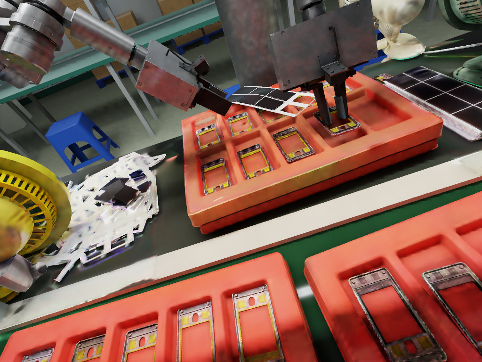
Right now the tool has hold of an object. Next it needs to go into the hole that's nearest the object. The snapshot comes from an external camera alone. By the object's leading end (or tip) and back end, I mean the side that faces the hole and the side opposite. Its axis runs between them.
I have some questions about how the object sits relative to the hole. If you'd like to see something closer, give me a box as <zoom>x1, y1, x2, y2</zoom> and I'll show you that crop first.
<zoom>260, 70, 390, 200</zoom>
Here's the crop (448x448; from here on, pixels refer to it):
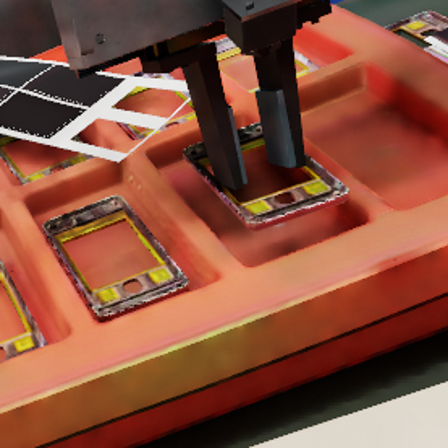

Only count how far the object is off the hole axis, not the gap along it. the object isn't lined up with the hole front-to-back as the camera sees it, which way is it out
forward, toward the camera

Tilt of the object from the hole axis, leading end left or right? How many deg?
3 degrees right

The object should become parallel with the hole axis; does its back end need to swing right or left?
Right

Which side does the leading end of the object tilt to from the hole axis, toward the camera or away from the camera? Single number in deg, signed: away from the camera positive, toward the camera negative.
-4

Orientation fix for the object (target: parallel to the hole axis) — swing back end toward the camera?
Yes

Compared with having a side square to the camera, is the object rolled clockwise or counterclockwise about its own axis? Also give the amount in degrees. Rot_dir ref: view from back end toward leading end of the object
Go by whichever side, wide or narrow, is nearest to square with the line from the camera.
21 degrees counterclockwise

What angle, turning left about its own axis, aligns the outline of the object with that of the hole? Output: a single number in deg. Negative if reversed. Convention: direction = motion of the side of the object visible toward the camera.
-5

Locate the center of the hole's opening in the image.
(245, 181)

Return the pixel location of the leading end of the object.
(259, 176)

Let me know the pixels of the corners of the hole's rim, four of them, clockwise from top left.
(140, 151), (243, 111), (376, 218), (248, 267)

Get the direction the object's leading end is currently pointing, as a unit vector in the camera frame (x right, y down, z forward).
[0.30, 0.74, 0.60]

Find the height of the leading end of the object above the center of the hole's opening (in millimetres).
6

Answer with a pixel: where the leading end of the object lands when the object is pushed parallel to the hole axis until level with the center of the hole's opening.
(259, 186)
